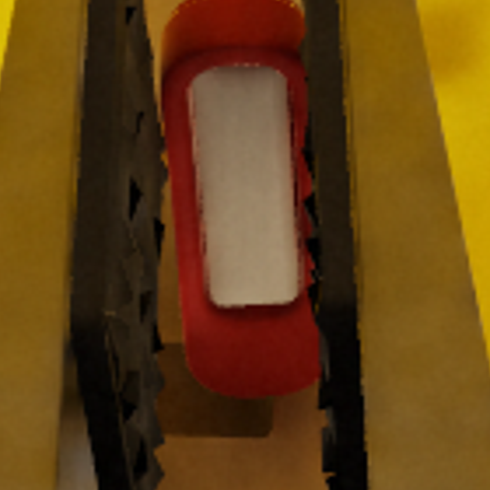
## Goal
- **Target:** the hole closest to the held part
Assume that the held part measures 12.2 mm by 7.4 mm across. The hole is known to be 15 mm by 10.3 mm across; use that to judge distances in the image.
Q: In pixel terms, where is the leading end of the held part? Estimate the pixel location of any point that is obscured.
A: (261, 368)

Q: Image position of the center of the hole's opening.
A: (187, 388)

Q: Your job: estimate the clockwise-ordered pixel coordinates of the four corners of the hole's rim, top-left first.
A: (107, 340), (278, 344), (270, 438), (93, 433)

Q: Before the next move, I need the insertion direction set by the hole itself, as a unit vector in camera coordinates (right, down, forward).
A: [0.02, 0.66, 0.75]

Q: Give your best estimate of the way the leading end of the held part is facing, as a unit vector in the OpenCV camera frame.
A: [0.03, 0.70, 0.71]

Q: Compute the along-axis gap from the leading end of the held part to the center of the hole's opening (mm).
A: 2 mm

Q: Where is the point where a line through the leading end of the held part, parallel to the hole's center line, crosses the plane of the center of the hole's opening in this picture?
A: (262, 385)

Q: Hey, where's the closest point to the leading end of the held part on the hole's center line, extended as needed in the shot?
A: (185, 371)

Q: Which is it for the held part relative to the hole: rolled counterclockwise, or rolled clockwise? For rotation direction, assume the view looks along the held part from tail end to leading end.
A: counterclockwise

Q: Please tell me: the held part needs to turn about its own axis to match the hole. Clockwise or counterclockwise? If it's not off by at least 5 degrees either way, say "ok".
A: clockwise

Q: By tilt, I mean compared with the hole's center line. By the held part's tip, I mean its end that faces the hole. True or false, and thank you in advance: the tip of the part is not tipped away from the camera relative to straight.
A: True

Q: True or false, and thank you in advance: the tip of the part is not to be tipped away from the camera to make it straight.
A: False

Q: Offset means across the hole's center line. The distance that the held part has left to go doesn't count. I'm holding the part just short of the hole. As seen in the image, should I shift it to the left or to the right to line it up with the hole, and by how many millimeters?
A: To the left, 6 mm

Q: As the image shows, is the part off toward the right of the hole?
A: Yes

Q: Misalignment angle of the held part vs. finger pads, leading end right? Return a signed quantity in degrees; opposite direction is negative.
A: -2
